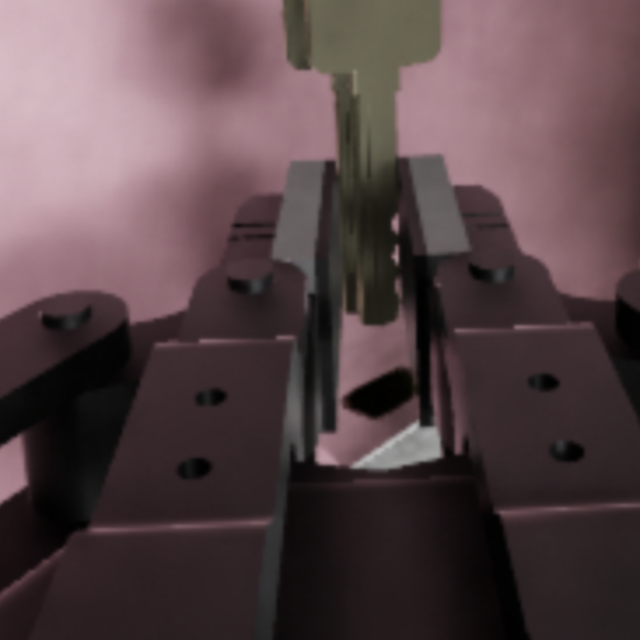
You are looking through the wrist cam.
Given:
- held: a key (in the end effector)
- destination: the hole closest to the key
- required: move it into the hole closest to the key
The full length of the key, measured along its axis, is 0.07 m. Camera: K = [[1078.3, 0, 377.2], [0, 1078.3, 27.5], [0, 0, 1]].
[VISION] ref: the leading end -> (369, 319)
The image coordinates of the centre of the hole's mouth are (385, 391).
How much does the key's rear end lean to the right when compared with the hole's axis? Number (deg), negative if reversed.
+20
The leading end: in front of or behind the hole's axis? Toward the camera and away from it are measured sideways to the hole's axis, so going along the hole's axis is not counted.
Behind
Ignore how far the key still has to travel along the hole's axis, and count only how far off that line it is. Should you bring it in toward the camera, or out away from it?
In toward the camera
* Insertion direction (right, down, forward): [0.36, 0.90, 0.23]
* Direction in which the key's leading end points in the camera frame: [0.02, 0.97, 0.23]
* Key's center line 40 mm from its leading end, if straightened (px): (267, 84)
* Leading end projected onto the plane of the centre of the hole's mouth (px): (380, 343)
